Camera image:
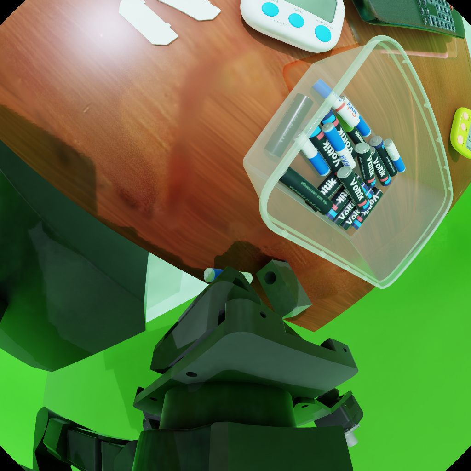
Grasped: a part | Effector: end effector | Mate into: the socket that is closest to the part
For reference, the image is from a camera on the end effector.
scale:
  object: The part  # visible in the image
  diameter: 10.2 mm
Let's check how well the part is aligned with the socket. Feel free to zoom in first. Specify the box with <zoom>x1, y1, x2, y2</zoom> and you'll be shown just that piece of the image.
<zoom>220, 230, 320, 330</zoom>
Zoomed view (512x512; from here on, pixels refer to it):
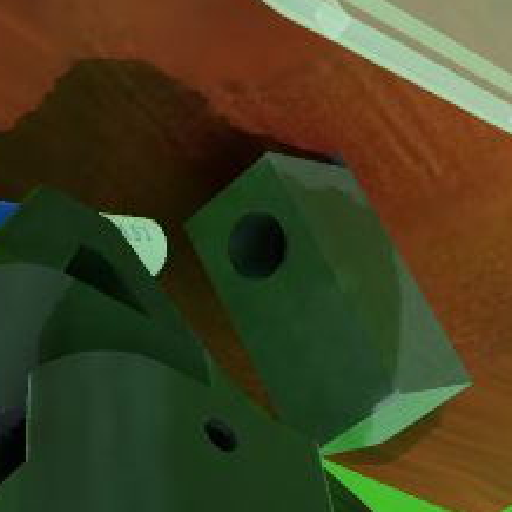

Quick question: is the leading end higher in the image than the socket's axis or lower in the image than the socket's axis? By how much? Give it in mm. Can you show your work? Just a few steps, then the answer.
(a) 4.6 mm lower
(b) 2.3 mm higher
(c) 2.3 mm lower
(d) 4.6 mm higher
Leading end at (144, 249), socket at (256, 246)
Gap along the axis ≈ 27.0 mm
Pushed straight in, it lands at (237, 257)
Its miss has a component of 12.6 px down in the image
Scale that way ≈ 5.44 px/mm
Offset = 12.6 / 5.44 = 2.3 mm
Final answer: c

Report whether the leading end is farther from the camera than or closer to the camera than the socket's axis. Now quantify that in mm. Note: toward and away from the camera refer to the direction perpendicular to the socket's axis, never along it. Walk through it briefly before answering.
Leading end at (144, 249), socket at (256, 246)
Gap along the axis ≈ 27.0 mm
Pushed straight in, it lands at (237, 257)
Its miss has a component of 17.4 px farther from the camera
Scale that way ≈ 4.46 px/mm
Offset = 17.4 / 4.46 = 3.9 mm
Final answer: 3.9 mm farther
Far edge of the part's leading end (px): (121, 247)
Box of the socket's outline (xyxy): [227, 211, 285, 281]
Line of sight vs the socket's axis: 34 deg
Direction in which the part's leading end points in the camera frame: [0.68, 0.20, 0.70]
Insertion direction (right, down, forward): [0.68, 0.20, 0.70]
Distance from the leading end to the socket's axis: 4.5 mm
